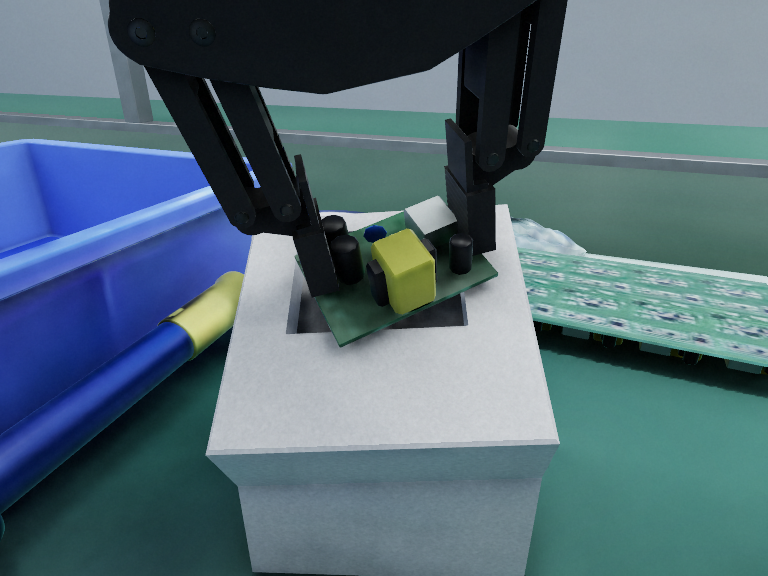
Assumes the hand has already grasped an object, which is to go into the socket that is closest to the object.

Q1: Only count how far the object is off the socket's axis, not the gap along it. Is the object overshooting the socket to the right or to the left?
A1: right

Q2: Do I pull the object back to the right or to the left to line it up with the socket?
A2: left

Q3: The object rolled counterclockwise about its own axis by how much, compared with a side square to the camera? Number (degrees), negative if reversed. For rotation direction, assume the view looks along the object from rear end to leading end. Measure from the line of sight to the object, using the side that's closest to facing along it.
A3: +20

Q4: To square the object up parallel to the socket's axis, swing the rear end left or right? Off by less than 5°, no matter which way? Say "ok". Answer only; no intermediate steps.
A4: ok

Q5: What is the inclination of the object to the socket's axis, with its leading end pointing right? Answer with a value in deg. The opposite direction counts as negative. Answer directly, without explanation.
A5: +1

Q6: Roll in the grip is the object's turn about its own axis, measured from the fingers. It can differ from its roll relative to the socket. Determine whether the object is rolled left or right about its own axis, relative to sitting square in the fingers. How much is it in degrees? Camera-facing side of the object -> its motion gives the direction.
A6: 11° right

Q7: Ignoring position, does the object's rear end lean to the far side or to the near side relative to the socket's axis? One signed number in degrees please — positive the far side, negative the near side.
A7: +1

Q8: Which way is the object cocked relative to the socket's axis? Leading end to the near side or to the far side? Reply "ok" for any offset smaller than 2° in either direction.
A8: ok

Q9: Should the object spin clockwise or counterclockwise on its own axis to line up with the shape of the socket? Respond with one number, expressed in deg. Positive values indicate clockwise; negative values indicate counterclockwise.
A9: +25

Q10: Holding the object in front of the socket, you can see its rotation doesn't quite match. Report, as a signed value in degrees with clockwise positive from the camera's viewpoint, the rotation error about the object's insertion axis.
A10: -25 degrees
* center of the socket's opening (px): (376, 275)
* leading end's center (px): (392, 267)
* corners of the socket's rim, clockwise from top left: (299, 234), (455, 224), (468, 325), (285, 334)
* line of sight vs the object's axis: 41°
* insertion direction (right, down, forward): [0.08, 0.61, 0.79]
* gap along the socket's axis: 2.5 mm
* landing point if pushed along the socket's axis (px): (393, 272)
